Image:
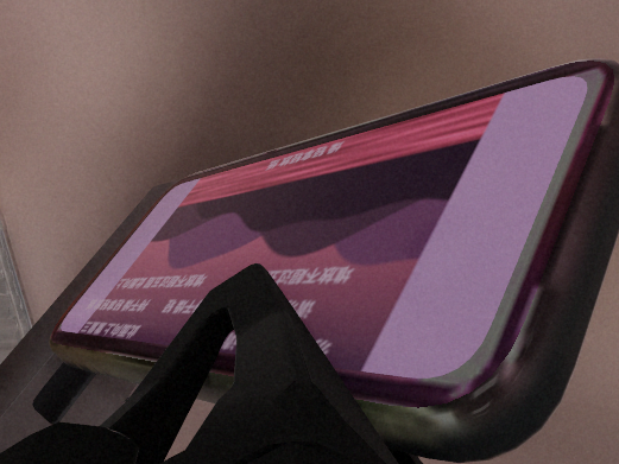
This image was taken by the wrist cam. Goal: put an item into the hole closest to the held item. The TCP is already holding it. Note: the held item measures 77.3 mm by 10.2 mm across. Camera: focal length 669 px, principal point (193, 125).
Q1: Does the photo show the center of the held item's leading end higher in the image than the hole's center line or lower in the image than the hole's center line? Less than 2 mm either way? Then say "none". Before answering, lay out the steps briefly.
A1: Leading end at (120, 263), hole at (120, 316)
Gap along the axis ≈ 0.6 mm
Pushed straight in, it lands at (119, 263)
Its miss has a component of 52.8 px toward the top of the picture
Scale that way ≈ 2.97 px/mm
Offset = 52.8 / 2.97 = 17.8 mm
Answer: Higher
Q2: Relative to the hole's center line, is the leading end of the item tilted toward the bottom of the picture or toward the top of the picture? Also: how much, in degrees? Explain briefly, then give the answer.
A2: Leading end at (120, 263)
50 mm back along its center line: (192, 257)
If it were straight, that would be at (190, 260)
The difference has a component of 3.5 px toward the top of the picture
At about 3.55 px/mm, that's 3.5 / 3.55 = 1.0 mm
Its back end leans asin(1.0 / 50) = 1° that way, so its leading end points toward the bottom of the picture
Answer: Down, 1 deg
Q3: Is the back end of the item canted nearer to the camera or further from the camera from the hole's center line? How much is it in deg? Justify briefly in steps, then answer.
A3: Leading end at (120, 263)
50 mm back along its center line: (192, 257)
If it were straight, that would be at (190, 260)
The difference has a component of 2.4 px further from the camera
At about 3.05 px/mm, that's 2.4 / 3.05 = 0.8 mm
Its back end leans asin(0.8 / 50) = 1° that way, so its leading end points nearer to the camera
Answer: Further, 1 deg
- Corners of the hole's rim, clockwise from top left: (176, 221), (197, 243), (55, 427), (29, 404)
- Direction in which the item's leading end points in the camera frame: [-0.51, 0.21, 0.84]
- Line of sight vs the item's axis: 24 deg
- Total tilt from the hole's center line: 1 deg
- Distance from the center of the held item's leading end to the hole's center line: 17.9 mm
